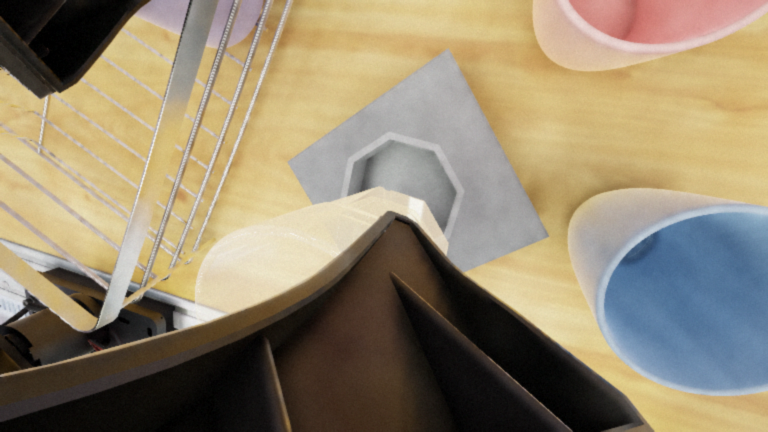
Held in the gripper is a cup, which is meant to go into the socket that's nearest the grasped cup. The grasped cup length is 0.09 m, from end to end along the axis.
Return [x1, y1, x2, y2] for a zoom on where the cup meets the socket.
[250, 50, 550, 350]
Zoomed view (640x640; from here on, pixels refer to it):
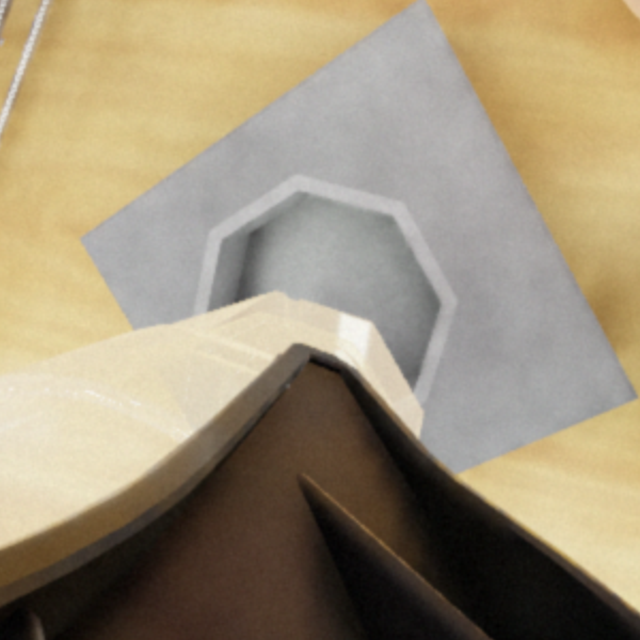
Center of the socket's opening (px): [316, 315]
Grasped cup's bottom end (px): [297, 414]
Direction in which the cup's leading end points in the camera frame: [0.35, -0.30, 0.89]
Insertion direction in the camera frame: [0.28, -0.24, 0.93]
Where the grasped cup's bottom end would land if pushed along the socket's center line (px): [326, 379]
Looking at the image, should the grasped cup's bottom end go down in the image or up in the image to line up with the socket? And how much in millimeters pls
19.9 mm up
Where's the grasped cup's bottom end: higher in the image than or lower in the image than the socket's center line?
Lower
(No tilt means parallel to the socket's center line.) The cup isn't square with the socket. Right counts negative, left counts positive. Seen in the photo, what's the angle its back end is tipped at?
5°
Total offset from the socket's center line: 20.2 mm
